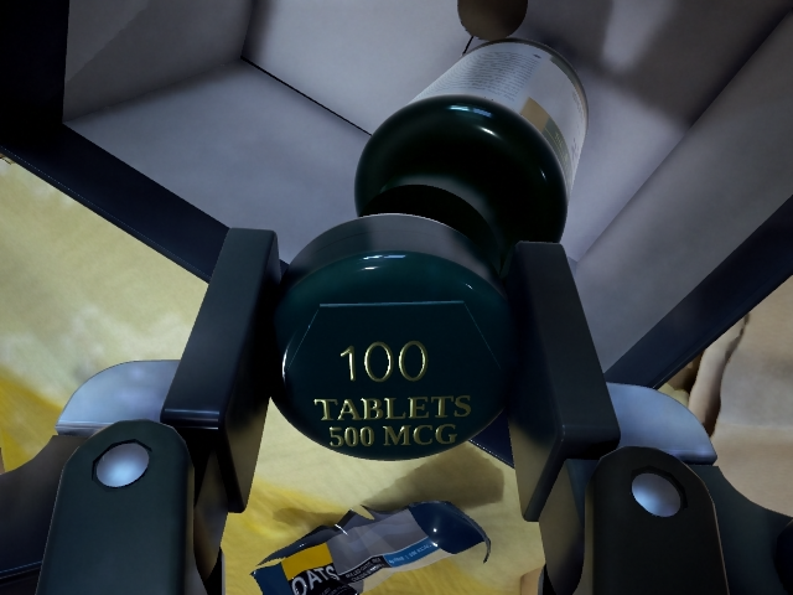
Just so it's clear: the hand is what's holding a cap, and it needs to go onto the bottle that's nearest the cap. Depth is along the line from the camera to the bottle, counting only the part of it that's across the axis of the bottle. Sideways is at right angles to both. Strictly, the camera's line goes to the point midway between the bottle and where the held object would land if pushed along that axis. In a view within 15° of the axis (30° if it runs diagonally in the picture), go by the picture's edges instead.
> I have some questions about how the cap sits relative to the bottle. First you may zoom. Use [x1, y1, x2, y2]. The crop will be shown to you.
[200, 80, 630, 510]
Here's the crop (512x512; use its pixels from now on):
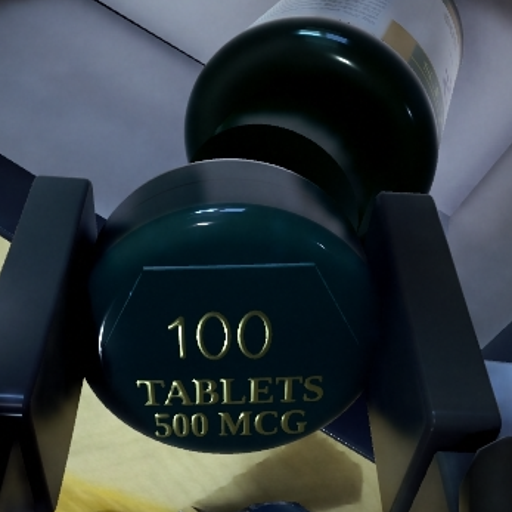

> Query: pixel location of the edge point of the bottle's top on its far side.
[229, 272]

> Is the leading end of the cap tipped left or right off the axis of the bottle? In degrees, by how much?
left, 18 degrees

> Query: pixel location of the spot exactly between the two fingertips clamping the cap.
[232, 237]

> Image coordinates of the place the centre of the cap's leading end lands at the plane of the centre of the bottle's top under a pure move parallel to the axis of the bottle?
[269, 213]

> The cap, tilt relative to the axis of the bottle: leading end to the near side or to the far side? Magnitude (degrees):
far side, 11 degrees

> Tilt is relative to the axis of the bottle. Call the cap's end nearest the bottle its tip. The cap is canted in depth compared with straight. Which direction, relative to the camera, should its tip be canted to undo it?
Toward the camera

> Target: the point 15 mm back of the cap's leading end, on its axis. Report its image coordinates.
[230, 349]

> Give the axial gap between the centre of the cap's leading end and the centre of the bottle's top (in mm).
21.1 mm

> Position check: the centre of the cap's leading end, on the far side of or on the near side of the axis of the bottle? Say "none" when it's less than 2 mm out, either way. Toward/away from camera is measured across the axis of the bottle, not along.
none

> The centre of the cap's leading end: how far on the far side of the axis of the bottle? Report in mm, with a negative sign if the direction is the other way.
0.2

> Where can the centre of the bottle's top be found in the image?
[267, 211]

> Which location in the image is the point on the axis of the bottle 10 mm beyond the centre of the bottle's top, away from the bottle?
[248, 240]

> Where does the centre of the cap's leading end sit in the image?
[227, 282]

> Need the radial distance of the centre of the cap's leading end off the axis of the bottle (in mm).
0.6 mm
